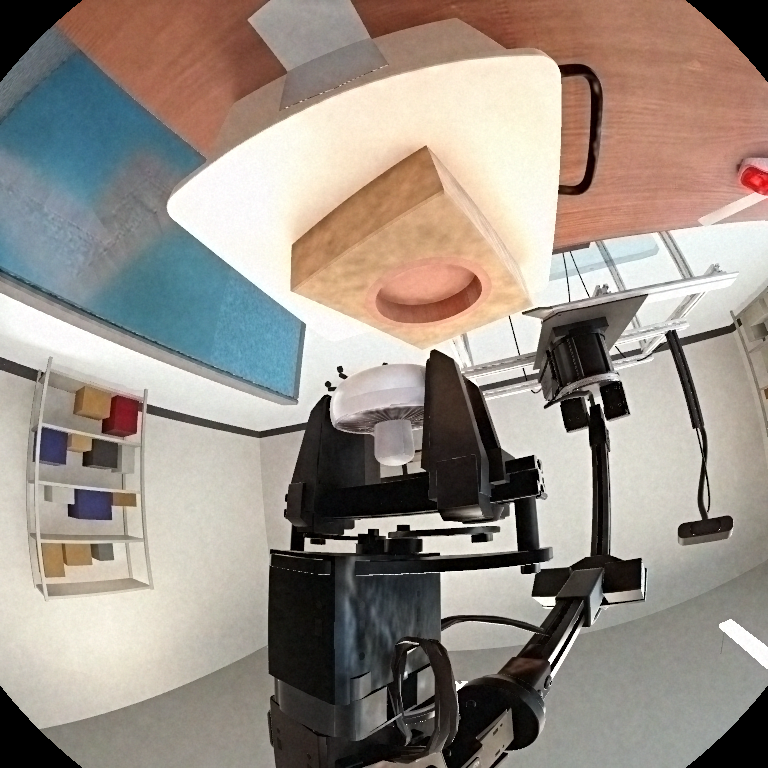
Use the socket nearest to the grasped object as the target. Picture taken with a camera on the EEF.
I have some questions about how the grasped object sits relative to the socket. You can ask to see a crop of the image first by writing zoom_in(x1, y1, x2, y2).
zoom_in(190, 200, 510, 520)
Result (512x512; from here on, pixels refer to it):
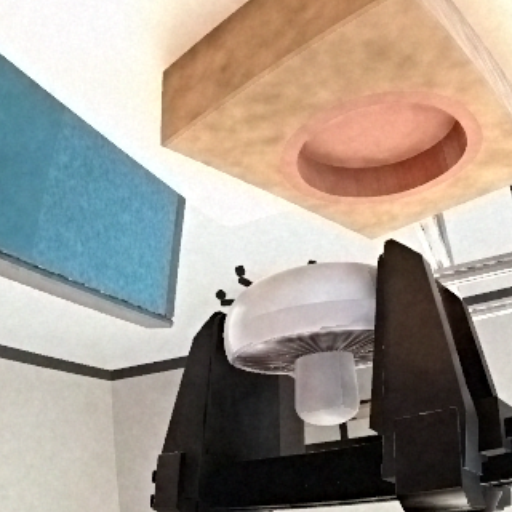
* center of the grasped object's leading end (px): (319,285)
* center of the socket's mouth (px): (383,156)
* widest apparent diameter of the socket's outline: 172 px
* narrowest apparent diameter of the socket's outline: 90 px
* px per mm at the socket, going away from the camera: 1.9
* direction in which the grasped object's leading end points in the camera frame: [-0.11, -0.94, 0.33]
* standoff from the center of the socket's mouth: 36.4 mm
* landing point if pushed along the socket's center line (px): (302,157)
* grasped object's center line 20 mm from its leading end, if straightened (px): (330,367)
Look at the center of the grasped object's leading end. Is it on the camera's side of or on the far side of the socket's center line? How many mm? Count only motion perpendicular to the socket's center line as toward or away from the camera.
6.2 mm to the camera's side
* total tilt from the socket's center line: 1°
